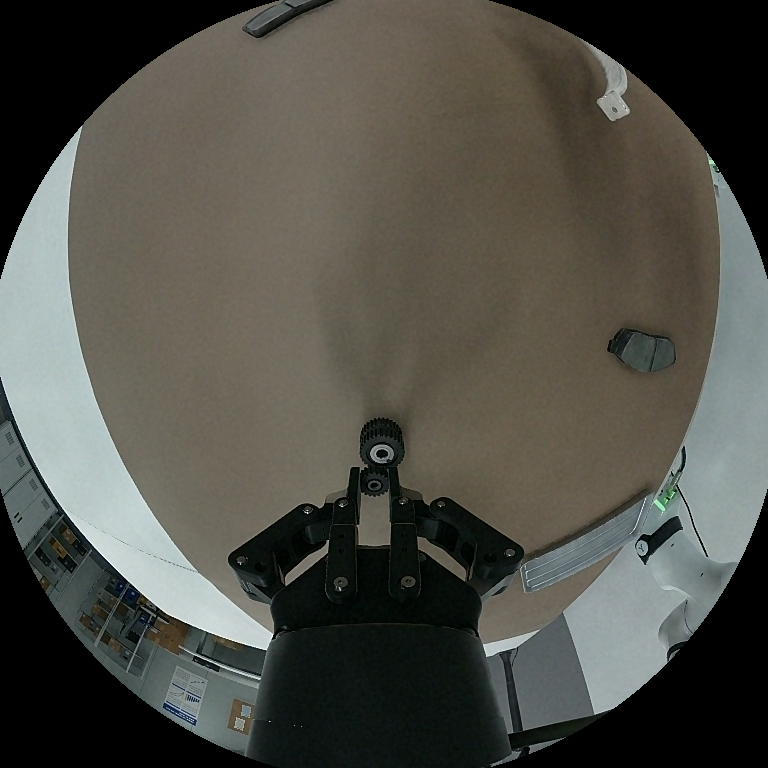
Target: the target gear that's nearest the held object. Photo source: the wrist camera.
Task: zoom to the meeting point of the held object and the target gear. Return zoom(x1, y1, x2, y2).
zoom(330, 410, 430, 510)
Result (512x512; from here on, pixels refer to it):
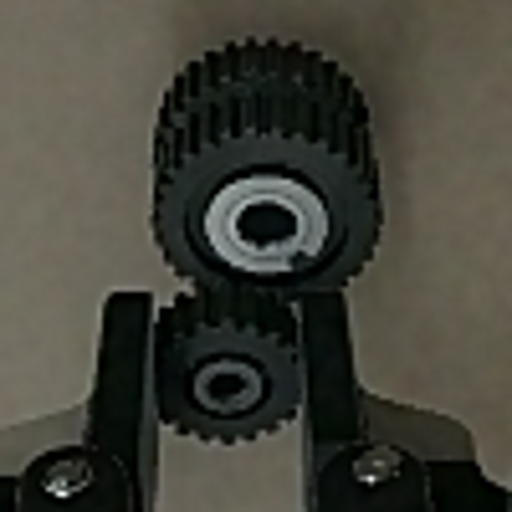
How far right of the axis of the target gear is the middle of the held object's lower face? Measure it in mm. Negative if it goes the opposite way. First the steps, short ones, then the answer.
Leading end at [225, 343], target gear at [266, 225]
Gap along the axis ≈ 10.1 mm
Pushed straight on, it lands at [228, 297]
Its miss has a component of 35.2 px left
Scale that way ≈ 7.04 px/mm
Offset = 35.2 / 7.04 = 5.0 mm
So: -5.0
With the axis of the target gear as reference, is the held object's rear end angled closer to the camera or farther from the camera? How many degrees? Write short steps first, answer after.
Leading end at [225, 343]
10 mm back along its center line: [228, 388]
If it were straight, that would be at [222, 392]
The difference has a component of 4.0 px closer to the camera
At about 5.3 px/mm, that's 4.0 / 5.3 = 0.8 mm
Its rear end leans asin(0.8 / 10) = 5° that way, so its leading end points farther from the camera
So: Closer, 5°
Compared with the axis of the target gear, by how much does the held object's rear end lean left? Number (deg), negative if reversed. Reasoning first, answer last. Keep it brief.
Leading end at [225, 343]
10 mm back along its center line: [228, 388]
If it were straight, that would be at [222, 392]
The difference has a component of 5.4 px right
At about 7.52 px/mm, that's 5.4 / 7.52 = 0.7 mm
Its rear end leans asin(0.7 / 10) = 4° that way, so its leading end points left
So: -4
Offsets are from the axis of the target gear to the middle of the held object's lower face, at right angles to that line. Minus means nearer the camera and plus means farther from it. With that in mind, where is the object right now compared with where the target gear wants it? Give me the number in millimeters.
+13.6 mm
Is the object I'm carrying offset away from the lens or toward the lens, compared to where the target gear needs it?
It's offset away from the lens.
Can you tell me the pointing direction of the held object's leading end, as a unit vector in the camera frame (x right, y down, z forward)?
[-0.07, -0.31, 0.95]
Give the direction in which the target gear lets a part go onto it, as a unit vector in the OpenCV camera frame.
[0.01, -0.38, 0.92]
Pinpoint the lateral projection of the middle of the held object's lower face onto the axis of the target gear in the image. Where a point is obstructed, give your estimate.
[265, 270]
